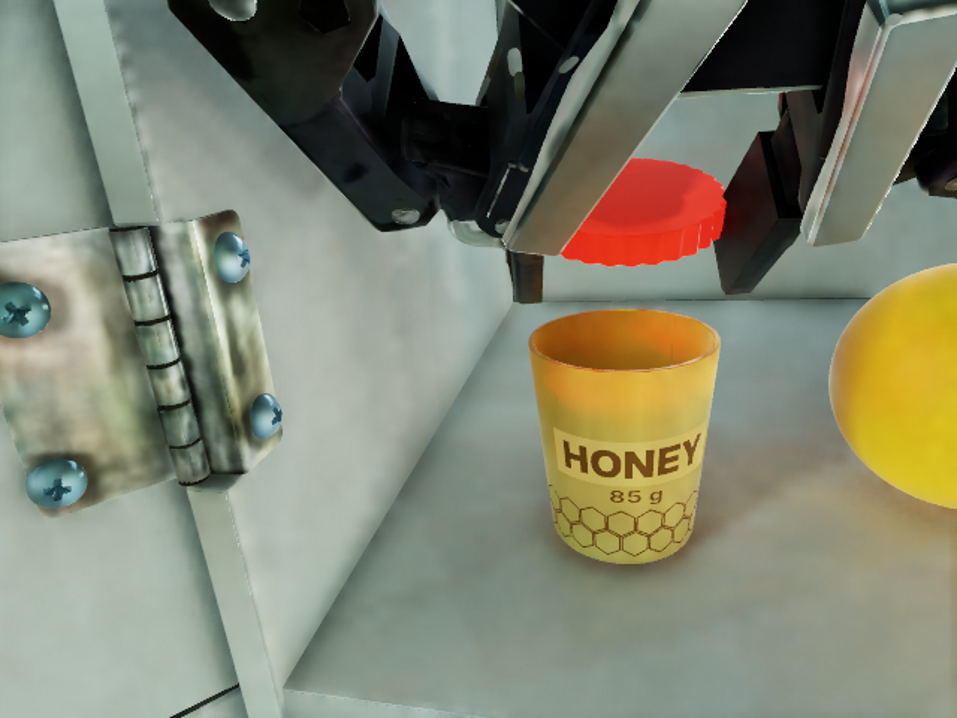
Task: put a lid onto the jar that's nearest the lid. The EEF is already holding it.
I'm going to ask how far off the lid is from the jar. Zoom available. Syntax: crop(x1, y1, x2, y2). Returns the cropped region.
crop(460, 100, 850, 490)
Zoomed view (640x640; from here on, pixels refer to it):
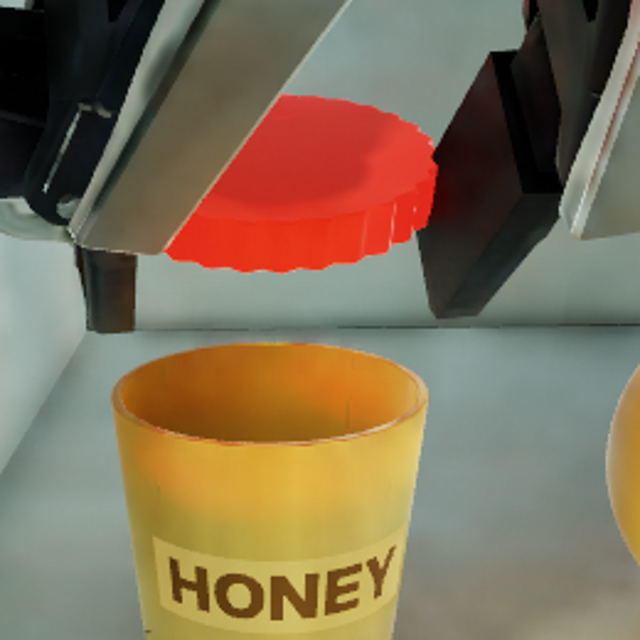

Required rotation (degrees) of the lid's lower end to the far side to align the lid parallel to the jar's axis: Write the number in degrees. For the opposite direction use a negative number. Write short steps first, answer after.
If it were straight, the lid would be seen about 80° from end-on
It's seen about 65° from end-on
Its rear end leans 80 - 65 = 15° to the near side, so its lower end points to the far side
Final answer: -15

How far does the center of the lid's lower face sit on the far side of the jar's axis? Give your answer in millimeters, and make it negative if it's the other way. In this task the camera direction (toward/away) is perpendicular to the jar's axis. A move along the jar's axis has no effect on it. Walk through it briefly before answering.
Lower end at [265, 197], jar at [264, 387]
Gap along the axis ≈ 23.7 mm
Pushed straight on, it lands at [265, 340]
Its miss has a component of 46.0 px to the far side
Scale that way ≈ 2.03 px/mm
Offset = 46.0 / 2.03 = 22.7 mm
Final answer: 22.7

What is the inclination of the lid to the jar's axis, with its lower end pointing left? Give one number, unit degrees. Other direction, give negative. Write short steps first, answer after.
Lower end at [265, 197]
10 mm back along its center line: [268, 136]
If it were straight, that would be at [265, 132]
The difference has a component of 2.9 px right
At about 6.7 px/mm, that's 2.9 / 6.7 = 0.4 mm
Its rear end leans asin(0.4 / 10) = 2° that way, so its lower end points left
Final answer: 2

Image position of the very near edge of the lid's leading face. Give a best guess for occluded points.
[263, 275]

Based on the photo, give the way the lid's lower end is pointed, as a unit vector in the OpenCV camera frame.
[0.08, 0.80, 0.59]

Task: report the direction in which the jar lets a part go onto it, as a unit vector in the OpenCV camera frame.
[0.08, 0.93, 0.36]

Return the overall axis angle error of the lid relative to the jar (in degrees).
15
